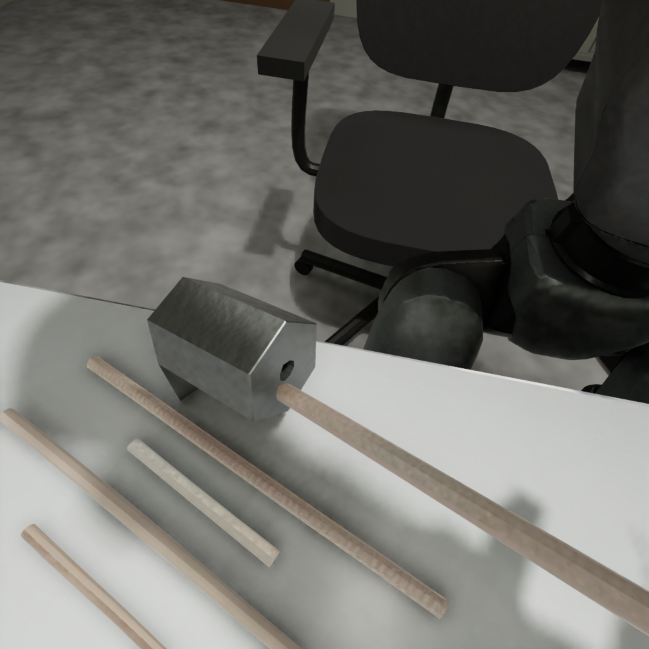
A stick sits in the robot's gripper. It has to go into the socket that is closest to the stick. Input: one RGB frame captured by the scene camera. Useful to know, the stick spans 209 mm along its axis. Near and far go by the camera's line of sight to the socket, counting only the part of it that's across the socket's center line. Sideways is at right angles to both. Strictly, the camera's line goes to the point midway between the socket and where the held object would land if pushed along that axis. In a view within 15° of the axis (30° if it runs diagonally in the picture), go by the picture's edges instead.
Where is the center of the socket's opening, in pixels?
x=287, y=370
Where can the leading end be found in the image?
x=282, y=391
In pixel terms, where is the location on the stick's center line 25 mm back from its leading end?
x=332, y=421
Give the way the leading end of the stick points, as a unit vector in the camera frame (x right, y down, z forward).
[-0.71, -0.27, 0.65]
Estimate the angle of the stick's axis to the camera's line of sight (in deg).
48.4
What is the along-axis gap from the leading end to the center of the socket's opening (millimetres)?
3
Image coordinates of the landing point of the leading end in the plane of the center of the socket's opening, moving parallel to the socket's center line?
x=275, y=387
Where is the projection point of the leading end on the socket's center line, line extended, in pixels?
x=294, y=373
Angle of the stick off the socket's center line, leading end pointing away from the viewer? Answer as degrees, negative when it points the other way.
13.5
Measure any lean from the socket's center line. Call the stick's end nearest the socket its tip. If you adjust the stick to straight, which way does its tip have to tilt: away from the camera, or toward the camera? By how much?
Toward the camera, 13.5 degrees
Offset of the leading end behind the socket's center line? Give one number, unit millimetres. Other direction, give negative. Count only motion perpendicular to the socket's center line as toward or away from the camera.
-2
